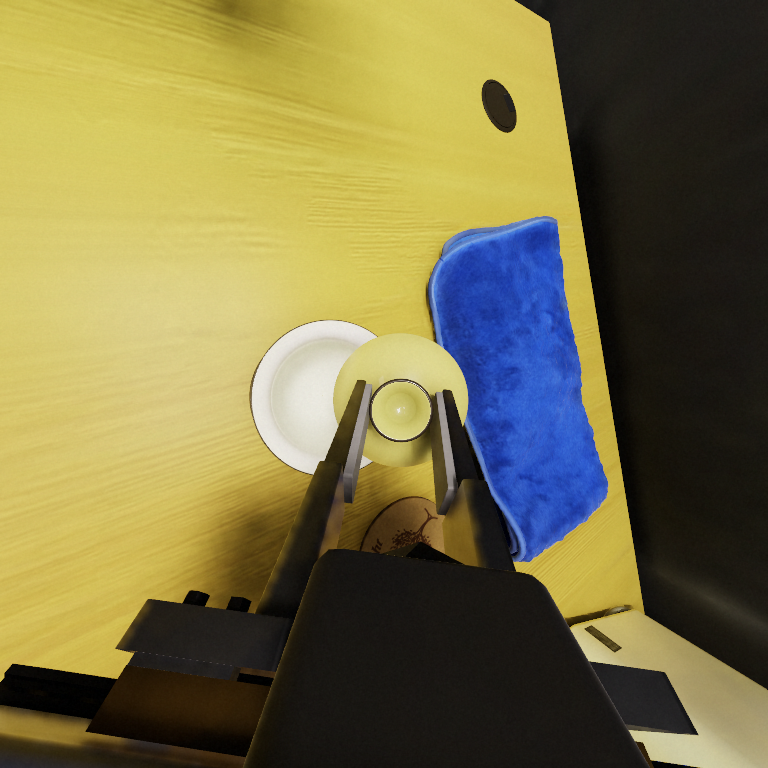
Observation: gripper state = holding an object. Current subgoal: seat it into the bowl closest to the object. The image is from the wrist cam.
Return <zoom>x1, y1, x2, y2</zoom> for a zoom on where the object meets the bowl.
<zoom>180, 230, 520, 570</zoom>
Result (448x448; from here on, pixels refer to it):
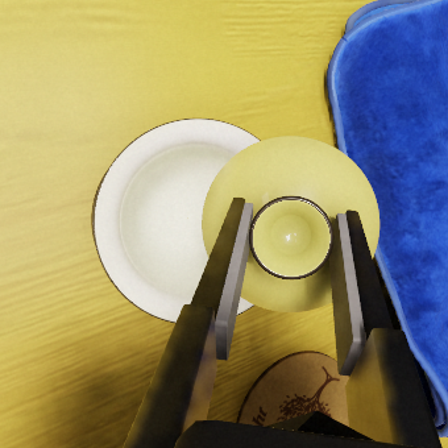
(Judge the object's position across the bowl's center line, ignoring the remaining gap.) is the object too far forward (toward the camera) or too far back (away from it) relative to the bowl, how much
too far back, 29.9 mm
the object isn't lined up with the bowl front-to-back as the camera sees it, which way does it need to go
forward, toward the camera
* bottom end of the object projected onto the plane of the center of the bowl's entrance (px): [270, 224]
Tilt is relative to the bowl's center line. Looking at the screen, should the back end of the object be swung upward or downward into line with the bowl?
upward
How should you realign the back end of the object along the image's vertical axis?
Tilt it up
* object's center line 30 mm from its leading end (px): [291, 237]
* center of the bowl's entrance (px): [209, 220]
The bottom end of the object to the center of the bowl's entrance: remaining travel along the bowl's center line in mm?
Unclear from nearly end-on: roughly 11 to 26 mm. A side view would help.
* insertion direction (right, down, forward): [-0.42, 0.03, 0.91]
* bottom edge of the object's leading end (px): [283, 311]
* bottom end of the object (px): [289, 225]
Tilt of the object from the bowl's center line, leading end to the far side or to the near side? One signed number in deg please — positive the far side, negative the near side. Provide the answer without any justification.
27
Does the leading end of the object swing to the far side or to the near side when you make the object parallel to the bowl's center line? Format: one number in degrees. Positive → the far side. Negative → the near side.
-27
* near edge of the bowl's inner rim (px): [100, 213]
